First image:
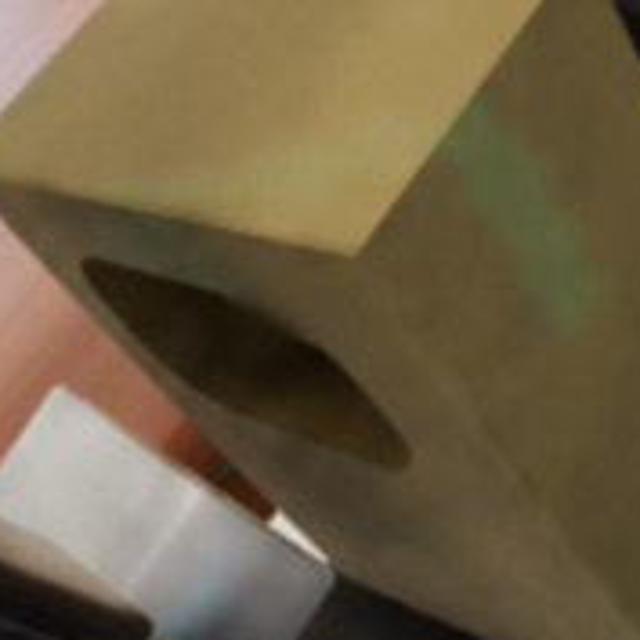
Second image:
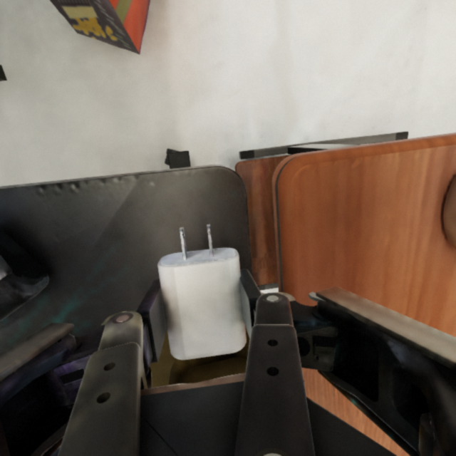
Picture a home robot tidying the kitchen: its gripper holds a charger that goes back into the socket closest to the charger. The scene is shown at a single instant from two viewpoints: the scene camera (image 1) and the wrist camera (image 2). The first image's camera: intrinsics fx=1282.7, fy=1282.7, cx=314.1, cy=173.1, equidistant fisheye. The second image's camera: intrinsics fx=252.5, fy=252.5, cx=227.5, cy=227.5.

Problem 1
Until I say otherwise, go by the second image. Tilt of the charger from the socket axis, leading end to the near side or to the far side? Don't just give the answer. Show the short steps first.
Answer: If it were straight, the charger would be seen about 48° from end-on
It's seen about 56° from end-on
Its rear end leans 56 - 48 = 8° to the far side, so its leading end points to the near side
Answer: near side
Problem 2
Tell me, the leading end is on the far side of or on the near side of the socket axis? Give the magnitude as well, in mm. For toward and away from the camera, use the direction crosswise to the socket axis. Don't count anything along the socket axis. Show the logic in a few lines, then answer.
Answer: The second image: leading end at (208, 342), socket at (210, 368)
The first image: leading end at (191, 474), socket at (236, 363)
Let g be the gap along the axis, d the offset away from the second image's camera, and s the offset to the right in the second image
s ≈ 2.9 mm
In the second image it looks 11.5 mm out along the axis: 0.69 g + 0.73 d - 0.01 s = 11.5
In the first image it looks 12.2 mm out along the axis: 0.97 g + 0.12 d + 0.23 s = 12.2
Solving: g = 11.3 mm, d = 5.2 mm
Answer: far side, 5.2 mm
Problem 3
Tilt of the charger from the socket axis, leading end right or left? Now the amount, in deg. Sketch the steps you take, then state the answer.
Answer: Leading end at (208, 342)
50 mm back along its center line: (198, 250)
If it were straight, that would be at (184, 257)
The difference has a component of 15.3 px right
At about 2.15 px/mm, that's 15.3 / 2.15 = 7.1 mm
Its rear end leans asin(7.1 / 50) = 8° that way, so its leading end points left
Answer: left, 8°
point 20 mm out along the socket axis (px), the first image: (119, 516)
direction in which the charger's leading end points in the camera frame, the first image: [0.55, -0.80, 0.23]
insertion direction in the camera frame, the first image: [0.56, -0.72, 0.40]
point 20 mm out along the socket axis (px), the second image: (201, 338)
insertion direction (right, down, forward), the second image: [0.19, 0.92, 0.33]
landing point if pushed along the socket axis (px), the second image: (213, 358)
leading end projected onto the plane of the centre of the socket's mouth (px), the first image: (254, 391)
